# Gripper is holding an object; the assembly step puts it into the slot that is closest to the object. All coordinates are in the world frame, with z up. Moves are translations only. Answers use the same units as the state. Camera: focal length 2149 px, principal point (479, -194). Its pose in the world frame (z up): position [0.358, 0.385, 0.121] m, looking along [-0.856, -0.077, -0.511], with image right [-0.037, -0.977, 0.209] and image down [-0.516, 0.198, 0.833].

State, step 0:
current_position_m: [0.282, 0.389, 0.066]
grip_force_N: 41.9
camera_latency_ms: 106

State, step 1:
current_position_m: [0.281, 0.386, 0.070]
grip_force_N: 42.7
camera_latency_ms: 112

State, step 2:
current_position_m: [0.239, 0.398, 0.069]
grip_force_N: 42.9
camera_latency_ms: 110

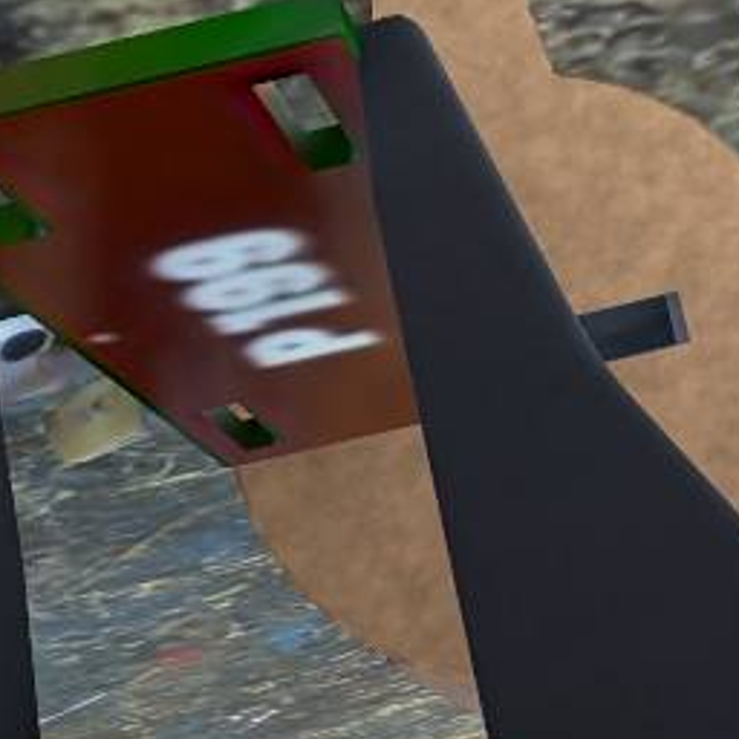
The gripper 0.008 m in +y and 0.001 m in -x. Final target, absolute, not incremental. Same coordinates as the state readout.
[0.238, 0.406, 0.069]
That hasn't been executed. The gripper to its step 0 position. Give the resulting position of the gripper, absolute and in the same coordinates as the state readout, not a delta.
[0.282, 0.389, 0.066]
